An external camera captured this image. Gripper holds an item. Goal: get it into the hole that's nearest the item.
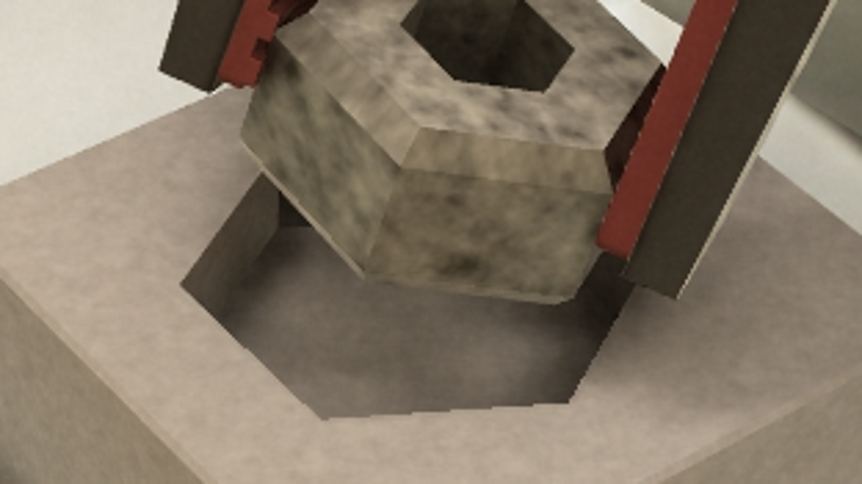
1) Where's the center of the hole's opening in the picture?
x=417, y=269
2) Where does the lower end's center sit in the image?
x=436, y=182
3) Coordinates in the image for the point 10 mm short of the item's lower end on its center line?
x=469, y=89
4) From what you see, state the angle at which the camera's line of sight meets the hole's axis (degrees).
49
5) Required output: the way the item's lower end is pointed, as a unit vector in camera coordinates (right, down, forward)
[-0.25, 0.78, 0.57]
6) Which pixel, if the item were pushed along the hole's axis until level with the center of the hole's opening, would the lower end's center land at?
x=432, y=254
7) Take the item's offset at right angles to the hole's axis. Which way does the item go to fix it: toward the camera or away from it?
Toward the camera, 2.0 mm.
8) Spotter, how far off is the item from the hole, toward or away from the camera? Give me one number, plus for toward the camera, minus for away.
-2.0 mm
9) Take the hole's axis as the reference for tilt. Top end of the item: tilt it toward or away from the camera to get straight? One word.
toward
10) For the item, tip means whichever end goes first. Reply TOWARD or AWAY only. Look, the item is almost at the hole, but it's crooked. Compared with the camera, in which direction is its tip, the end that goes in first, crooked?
TOWARD
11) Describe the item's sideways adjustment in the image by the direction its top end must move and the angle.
Left, 13°
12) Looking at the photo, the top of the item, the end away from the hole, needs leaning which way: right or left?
left
